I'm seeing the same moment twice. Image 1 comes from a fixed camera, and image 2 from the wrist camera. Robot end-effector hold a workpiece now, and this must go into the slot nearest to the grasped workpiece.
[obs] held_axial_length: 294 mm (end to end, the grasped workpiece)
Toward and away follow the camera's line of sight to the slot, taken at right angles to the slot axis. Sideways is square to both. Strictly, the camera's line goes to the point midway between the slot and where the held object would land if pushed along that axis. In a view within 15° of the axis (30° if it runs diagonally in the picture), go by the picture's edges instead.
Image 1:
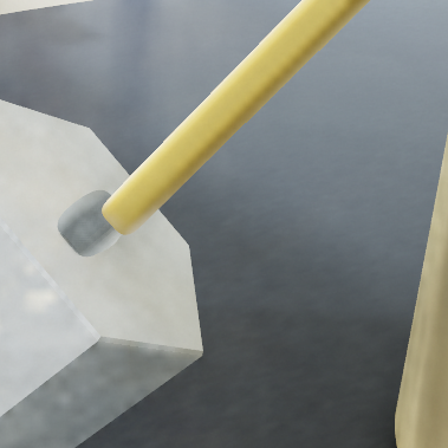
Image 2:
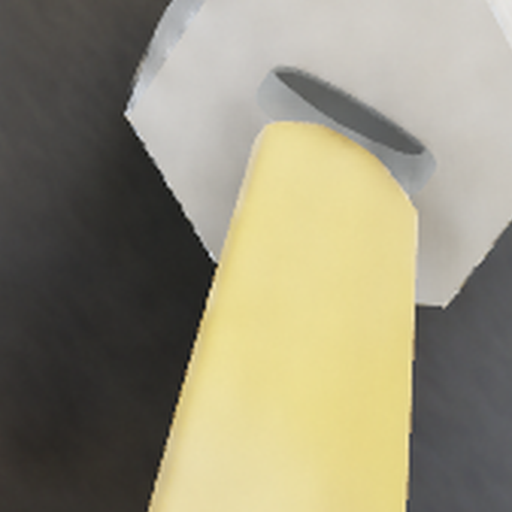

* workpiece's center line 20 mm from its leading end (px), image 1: (222, 121)
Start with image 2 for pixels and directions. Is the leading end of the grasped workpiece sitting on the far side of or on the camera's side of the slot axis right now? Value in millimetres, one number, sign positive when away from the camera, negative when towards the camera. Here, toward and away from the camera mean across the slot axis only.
+1.8
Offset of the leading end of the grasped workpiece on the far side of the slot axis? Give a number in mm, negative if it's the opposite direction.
+1.8
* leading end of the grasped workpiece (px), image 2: (338, 161)
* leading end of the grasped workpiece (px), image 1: (124, 213)
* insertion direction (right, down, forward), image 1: [-0.62, 0.54, 0.56]
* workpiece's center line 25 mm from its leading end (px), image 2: (319, 254)
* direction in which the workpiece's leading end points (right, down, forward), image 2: [0.06, -0.37, 0.93]
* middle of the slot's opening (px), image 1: (94, 222)
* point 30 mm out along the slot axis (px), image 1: (251, 89)
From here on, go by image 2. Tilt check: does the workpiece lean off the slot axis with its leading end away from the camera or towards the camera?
away
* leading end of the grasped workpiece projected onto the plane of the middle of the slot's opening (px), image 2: (342, 145)
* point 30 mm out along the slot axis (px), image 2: (321, 255)
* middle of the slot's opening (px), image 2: (345, 131)
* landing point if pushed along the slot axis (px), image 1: (103, 230)
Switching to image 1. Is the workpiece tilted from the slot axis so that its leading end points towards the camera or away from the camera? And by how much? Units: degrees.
1 deg away
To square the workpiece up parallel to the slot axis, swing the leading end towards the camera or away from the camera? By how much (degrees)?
1 deg towards
